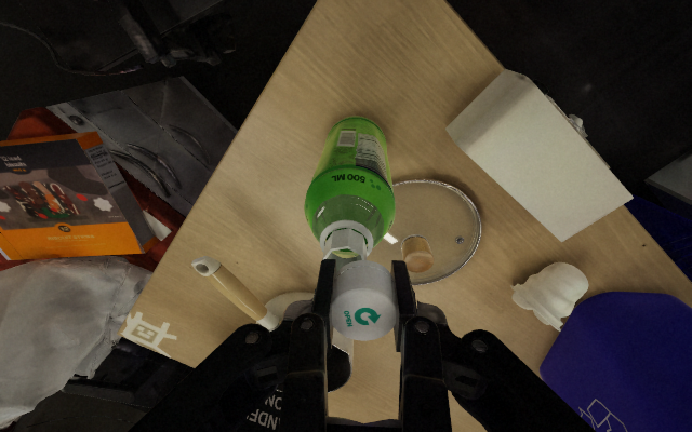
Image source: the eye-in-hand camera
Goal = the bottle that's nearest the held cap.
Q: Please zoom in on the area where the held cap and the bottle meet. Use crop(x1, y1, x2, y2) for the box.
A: crop(290, 210, 430, 350)
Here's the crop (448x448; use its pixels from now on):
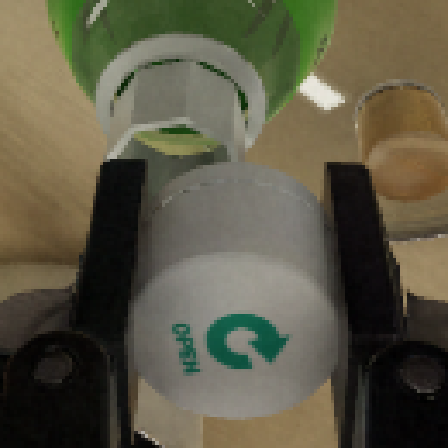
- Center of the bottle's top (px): [174, 173]
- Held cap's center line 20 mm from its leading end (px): [234, 338]
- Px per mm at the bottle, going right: 5.8
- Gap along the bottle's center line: 19.2 mm
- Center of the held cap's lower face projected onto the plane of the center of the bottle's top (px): [235, 159]
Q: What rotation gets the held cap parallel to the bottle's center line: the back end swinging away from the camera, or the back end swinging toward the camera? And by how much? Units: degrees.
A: Away, 6.2 deg
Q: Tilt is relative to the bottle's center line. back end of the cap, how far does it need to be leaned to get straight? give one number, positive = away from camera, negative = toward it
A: +6.2°
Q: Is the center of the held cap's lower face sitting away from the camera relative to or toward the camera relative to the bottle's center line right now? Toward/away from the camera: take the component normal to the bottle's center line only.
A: Toward
